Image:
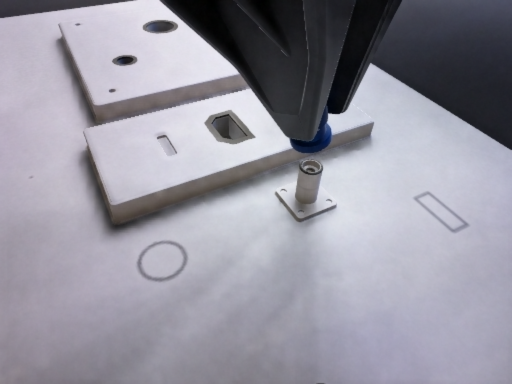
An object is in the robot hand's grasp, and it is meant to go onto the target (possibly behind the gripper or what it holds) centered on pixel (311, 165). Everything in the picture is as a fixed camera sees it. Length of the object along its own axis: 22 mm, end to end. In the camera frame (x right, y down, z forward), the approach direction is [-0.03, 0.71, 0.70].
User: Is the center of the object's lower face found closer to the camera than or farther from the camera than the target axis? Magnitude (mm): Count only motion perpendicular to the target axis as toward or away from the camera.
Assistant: farther, 1.5 mm

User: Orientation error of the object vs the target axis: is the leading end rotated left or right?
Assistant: right

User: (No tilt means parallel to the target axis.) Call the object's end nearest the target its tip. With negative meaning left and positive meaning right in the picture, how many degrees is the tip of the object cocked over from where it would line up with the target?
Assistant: 13.0°

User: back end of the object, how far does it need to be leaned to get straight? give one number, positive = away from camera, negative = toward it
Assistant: +9.7°

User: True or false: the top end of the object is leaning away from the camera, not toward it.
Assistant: False

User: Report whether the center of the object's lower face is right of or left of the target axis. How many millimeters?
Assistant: left, 1.6 mm

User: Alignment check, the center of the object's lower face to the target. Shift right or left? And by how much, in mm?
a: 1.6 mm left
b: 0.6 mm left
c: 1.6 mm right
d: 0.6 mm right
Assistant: c

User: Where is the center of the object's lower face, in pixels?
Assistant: (310, 139)

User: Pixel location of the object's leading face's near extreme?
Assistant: (309, 154)

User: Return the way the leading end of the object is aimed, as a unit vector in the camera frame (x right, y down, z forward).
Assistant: [0.22, 0.61, 0.76]

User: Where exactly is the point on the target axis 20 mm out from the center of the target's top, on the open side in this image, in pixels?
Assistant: (319, 117)

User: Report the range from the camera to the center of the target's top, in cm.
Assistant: 13.3 cm

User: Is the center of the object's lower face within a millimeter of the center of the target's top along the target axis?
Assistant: no

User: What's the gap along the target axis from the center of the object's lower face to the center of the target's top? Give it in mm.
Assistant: 10.1 mm

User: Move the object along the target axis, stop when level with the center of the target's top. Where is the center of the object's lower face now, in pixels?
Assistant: (307, 162)
